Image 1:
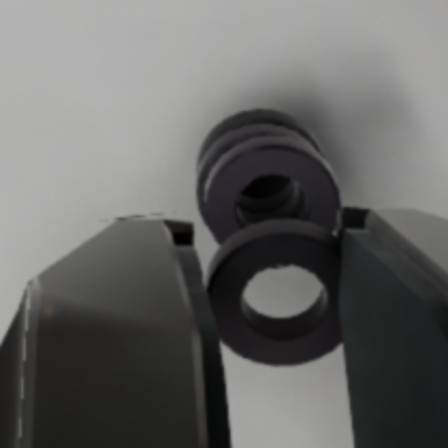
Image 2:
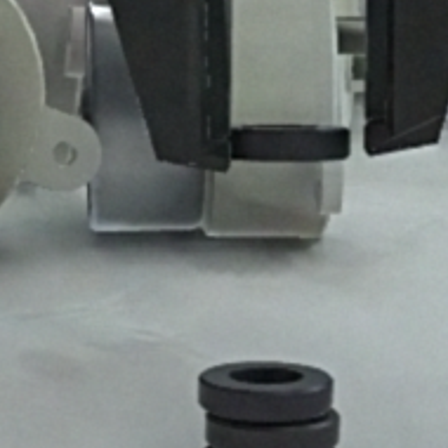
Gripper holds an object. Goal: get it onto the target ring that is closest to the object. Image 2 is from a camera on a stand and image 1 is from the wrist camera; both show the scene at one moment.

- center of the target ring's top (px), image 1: [273, 209]
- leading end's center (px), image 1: [281, 283]
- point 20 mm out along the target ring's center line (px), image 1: [298, 356]
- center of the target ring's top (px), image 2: [265, 375]
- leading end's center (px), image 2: [279, 158]
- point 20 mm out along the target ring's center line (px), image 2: [270, 86]
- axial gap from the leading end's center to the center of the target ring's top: 15.5 mm
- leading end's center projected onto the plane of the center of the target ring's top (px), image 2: [276, 383]
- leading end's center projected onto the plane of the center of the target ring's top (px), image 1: [263, 177]
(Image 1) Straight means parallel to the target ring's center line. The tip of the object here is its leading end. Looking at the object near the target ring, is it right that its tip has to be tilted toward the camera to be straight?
No
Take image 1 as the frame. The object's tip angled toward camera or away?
toward
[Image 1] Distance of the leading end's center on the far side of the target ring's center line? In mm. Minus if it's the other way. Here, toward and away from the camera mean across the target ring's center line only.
-2.5
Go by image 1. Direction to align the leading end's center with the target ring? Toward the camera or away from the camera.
away
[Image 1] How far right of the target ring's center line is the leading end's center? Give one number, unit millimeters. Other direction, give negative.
-0.3
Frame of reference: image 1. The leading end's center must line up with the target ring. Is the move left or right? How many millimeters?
right, 0.3 mm
